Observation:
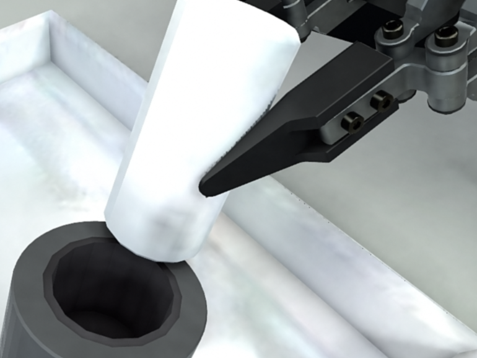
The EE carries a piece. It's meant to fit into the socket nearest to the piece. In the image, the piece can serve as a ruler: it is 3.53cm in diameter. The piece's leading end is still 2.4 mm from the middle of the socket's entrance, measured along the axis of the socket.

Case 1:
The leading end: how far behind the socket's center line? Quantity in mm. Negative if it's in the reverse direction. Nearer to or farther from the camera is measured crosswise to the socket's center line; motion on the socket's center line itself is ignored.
+28

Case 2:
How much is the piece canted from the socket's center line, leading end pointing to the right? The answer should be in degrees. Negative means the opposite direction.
-2

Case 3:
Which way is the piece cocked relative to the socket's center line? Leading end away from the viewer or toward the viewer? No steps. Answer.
toward

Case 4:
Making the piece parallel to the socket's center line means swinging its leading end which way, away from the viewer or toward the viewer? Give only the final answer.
away
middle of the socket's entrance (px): (114, 285)
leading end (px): (152, 229)
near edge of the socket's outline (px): (95, 334)
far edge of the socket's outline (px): (129, 246)
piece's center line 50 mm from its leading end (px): (205, 101)
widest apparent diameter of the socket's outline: 125 px
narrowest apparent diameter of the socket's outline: 92 px
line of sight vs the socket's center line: 45 degrees
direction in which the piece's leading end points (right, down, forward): [-0.33, 0.83, 0.44]
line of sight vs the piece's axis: 55 degrees
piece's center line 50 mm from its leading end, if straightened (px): (199, 101)
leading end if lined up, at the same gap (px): (116, 279)
